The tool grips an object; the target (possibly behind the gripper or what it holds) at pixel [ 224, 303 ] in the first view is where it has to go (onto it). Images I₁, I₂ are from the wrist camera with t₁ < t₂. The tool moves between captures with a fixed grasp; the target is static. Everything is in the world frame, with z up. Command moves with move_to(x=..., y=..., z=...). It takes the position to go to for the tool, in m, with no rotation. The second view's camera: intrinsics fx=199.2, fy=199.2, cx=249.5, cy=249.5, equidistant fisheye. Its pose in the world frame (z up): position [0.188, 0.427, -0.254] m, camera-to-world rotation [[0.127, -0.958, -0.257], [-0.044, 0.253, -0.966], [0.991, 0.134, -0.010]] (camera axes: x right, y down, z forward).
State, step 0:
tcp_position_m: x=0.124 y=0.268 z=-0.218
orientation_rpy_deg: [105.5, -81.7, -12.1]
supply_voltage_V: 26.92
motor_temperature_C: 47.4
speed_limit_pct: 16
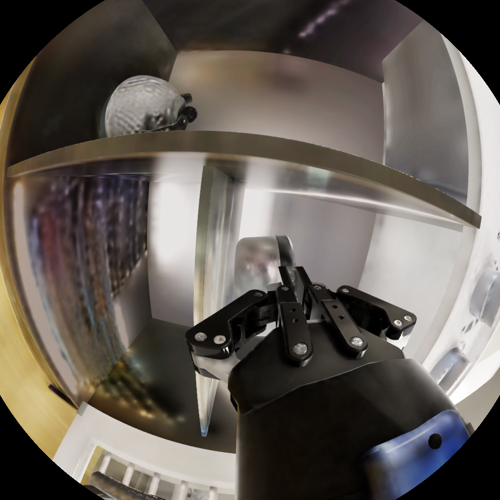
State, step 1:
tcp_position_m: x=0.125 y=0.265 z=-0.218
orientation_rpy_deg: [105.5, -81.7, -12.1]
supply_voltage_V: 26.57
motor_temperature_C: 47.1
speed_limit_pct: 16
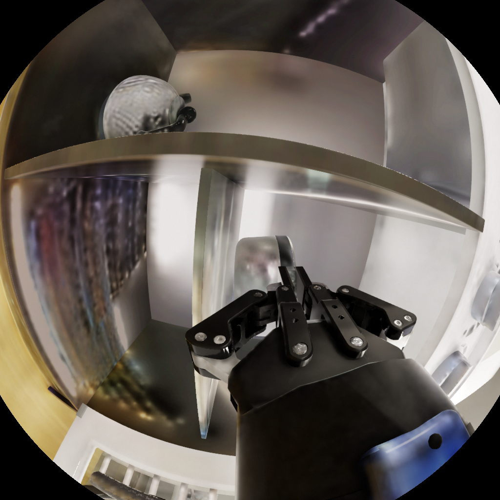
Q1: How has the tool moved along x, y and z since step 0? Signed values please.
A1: x=0.001 y=-0.003 z=0.000
